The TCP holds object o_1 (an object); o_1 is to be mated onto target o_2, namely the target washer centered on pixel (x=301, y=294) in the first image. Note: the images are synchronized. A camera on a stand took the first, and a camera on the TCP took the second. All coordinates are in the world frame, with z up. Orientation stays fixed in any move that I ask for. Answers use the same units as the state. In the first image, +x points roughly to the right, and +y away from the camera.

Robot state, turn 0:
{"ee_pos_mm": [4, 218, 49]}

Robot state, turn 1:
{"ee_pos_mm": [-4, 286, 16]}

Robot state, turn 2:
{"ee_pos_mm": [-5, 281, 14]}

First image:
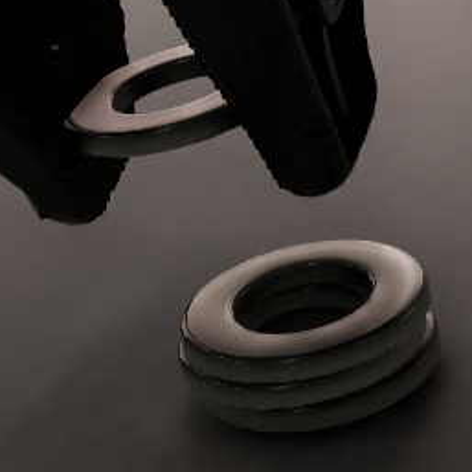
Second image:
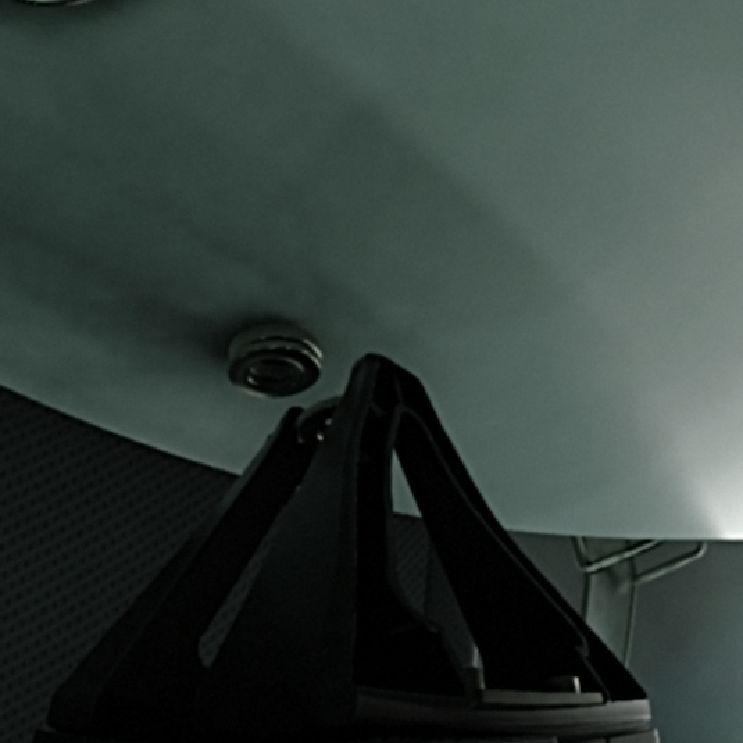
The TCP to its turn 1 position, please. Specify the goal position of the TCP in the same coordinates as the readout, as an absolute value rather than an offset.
[-4, 286, 16]
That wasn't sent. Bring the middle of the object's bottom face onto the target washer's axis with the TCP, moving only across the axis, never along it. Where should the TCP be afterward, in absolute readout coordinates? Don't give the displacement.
[2, 270, 14]
